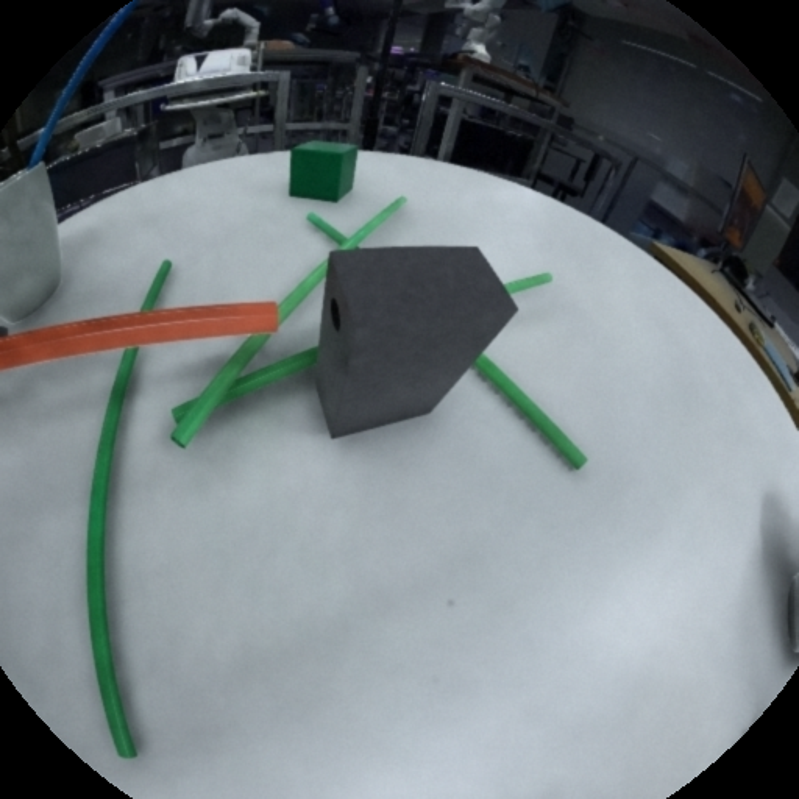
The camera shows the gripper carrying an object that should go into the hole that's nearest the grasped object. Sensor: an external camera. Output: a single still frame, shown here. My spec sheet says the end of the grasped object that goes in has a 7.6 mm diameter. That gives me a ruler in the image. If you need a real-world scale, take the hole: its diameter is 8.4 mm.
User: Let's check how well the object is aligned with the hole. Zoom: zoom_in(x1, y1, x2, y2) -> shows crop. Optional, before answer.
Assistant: zoom_in(170, 140, 430, 400)
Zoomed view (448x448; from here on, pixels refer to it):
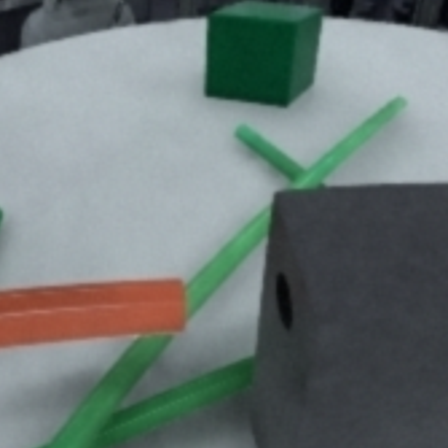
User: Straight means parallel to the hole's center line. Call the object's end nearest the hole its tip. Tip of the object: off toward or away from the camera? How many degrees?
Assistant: Away, 9.6°
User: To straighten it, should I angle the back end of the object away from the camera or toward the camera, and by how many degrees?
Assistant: Away from the camera, 9.6 degrees
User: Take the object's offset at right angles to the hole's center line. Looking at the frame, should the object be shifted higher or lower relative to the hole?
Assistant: Lower
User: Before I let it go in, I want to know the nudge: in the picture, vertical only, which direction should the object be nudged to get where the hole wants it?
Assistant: Down
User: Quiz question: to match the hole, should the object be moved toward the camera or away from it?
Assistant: Toward it
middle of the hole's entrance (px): (283, 301)
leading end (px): (180, 305)
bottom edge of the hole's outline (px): (288, 330)
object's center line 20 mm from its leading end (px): (38, 316)
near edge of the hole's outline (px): (291, 300)
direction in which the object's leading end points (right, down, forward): [0.83, -0.13, 0.54]
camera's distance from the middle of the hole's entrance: 8.1 cm
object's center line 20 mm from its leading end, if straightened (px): (42, 334)
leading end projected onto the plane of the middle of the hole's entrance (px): (278, 289)
